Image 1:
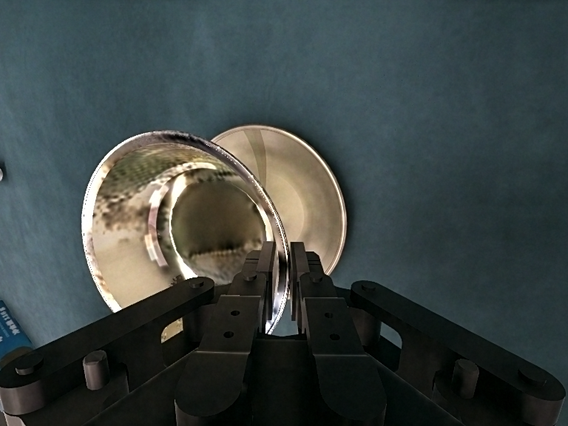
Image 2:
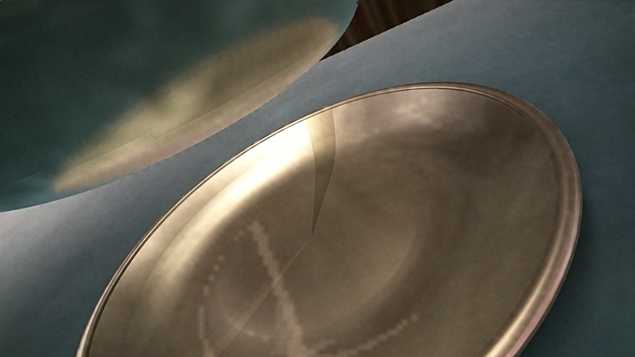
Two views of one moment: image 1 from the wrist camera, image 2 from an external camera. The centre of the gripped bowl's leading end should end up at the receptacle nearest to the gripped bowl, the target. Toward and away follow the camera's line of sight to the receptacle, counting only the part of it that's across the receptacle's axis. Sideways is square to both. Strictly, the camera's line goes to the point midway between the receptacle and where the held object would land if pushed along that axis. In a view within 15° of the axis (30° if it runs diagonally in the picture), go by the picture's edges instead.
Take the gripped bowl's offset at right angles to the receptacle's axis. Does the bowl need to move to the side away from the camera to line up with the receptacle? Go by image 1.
No
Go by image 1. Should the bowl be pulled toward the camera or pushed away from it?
pulled
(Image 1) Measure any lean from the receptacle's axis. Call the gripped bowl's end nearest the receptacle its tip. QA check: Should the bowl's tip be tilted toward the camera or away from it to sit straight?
The tip should be tilted 5° toward the camera.
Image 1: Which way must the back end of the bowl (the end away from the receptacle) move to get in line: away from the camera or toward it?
Away from the camera
